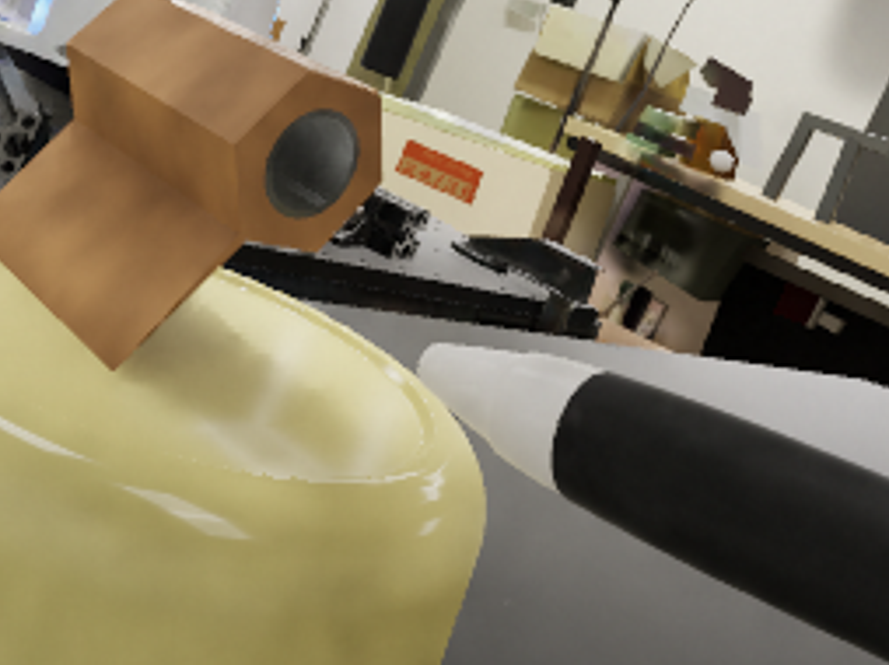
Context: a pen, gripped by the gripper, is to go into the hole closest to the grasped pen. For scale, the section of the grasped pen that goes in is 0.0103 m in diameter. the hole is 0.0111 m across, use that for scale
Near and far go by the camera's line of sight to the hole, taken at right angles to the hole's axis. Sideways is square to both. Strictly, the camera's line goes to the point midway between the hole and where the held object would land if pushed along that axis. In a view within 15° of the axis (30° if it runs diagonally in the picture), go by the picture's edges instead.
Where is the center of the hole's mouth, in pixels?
(313, 164)
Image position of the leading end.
(431, 364)
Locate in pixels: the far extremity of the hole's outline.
(342, 184)
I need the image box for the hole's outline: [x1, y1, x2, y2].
[271, 117, 352, 210]
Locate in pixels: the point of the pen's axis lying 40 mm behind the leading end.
(836, 543)
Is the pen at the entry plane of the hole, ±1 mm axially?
no
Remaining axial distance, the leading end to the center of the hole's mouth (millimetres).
29.6 mm
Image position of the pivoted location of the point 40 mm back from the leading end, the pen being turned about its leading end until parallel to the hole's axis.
(812, 629)
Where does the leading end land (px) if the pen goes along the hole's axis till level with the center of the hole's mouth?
(255, 241)
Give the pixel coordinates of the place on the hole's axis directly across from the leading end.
(495, 269)
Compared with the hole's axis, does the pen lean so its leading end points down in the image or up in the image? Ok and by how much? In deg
down, 8°
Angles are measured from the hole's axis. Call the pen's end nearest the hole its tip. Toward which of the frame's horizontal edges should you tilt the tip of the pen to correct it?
Toward the top edge
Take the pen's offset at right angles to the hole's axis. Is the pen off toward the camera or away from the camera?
toward the camera
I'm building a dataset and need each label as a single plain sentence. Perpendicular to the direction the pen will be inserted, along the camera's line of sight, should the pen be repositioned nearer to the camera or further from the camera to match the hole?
It should be repositioned further from the camera.
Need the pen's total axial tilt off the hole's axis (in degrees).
9°
